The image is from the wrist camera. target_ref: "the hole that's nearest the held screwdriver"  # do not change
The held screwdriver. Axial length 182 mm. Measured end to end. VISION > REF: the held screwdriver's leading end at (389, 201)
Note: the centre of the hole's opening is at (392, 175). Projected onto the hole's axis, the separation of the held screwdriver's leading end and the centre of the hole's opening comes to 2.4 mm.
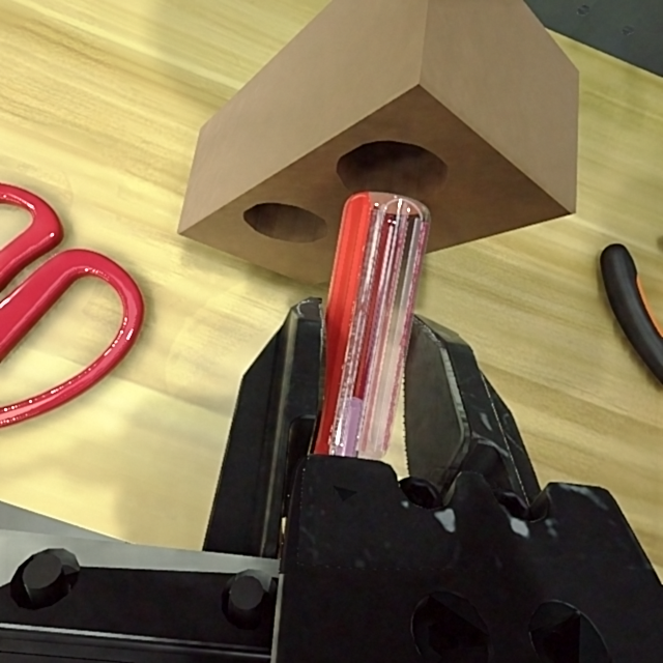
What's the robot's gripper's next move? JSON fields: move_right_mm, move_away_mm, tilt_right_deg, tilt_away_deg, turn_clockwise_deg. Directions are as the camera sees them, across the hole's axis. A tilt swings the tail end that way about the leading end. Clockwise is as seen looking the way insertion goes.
{"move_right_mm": 0.0, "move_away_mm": -8.0, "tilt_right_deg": 3, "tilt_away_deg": -14, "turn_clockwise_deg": 0}
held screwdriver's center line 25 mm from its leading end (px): (372, 299)
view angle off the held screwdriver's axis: 76°
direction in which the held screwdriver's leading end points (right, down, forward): [0.17, -0.98, -0.03]
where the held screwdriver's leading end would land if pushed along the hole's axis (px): (390, 193)
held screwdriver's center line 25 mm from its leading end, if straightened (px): (378, 295)
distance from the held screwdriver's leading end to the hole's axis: 8.0 mm
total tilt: 15°
